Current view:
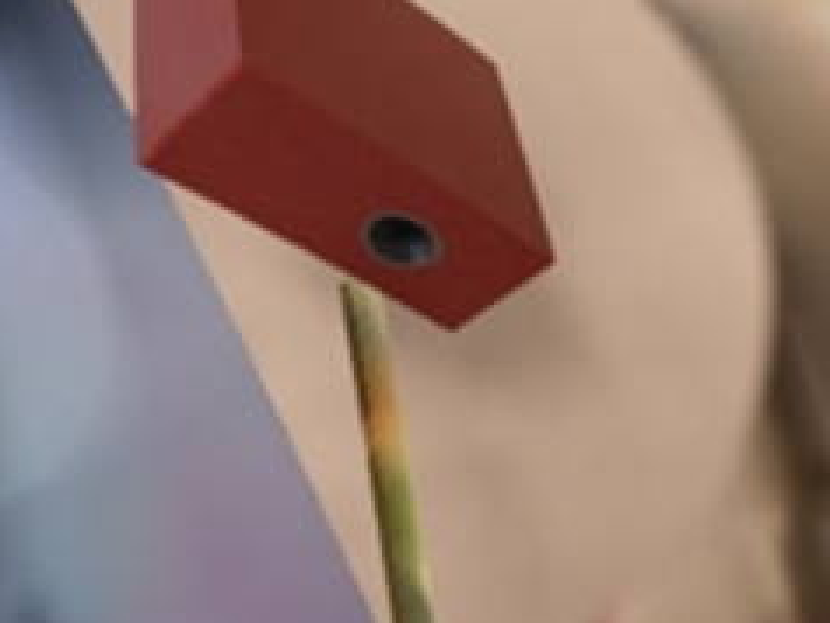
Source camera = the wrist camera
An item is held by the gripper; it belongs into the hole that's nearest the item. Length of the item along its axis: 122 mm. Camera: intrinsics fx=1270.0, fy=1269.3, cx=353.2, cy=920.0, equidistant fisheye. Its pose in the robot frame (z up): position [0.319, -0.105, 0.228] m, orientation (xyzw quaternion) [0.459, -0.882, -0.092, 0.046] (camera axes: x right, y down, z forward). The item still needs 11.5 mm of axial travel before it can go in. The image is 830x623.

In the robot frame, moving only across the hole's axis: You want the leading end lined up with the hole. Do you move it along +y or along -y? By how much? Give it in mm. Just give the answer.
-y, 4.7 mm

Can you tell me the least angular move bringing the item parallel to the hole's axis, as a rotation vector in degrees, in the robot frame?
[7, 14, 0]

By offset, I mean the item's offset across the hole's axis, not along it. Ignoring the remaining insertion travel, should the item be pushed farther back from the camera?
Yes.

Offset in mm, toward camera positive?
4.7 mm

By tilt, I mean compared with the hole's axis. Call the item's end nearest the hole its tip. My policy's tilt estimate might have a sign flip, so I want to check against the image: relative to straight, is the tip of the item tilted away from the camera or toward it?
The tip is tilted toward the camera.

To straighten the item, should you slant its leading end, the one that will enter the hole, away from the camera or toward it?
away

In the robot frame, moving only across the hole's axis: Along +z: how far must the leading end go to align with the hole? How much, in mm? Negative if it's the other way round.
-3.8

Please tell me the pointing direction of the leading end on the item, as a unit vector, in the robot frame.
[0.87, -0.45, -0.19]

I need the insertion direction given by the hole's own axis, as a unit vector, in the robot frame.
[0.79, -0.42, -0.45]
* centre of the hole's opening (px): x=400, y=241
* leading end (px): x=359, y=288
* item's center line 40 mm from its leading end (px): x=407, y=611
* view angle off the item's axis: 62.4°
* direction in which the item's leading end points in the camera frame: [-0.13, -0.99, -0.01]
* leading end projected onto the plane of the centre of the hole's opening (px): x=348, y=223
